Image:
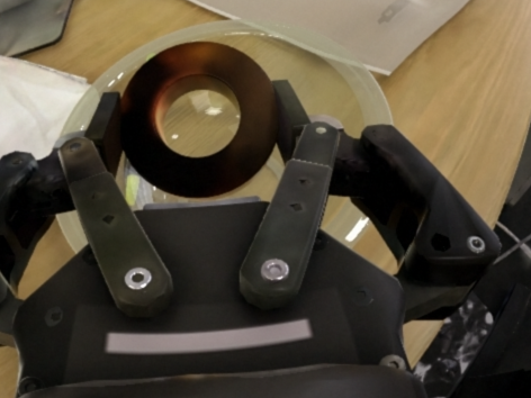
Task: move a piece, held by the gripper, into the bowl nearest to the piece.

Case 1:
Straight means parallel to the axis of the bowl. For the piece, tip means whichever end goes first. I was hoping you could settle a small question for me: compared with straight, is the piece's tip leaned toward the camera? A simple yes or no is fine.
No

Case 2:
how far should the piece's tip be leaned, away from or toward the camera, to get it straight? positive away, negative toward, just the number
-25°

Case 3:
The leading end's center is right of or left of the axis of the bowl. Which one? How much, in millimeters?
left, 5.7 mm

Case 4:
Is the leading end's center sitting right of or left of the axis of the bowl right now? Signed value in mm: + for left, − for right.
5.7

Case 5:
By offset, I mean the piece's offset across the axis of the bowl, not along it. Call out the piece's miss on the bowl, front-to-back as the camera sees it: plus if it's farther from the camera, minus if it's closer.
-11.5 mm

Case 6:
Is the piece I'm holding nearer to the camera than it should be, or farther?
It's nearer than it should be.

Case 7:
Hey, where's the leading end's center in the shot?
[201, 126]

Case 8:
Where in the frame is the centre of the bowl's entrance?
[213, 124]

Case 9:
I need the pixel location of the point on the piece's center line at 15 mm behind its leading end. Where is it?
[197, 116]

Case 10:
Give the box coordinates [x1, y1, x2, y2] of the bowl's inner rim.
[70, 28, 374, 279]

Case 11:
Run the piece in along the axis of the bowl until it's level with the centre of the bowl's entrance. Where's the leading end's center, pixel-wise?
[208, 145]

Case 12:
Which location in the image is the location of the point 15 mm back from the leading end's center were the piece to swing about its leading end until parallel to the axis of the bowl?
[193, 104]

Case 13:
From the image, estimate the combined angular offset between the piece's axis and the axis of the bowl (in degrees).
25°
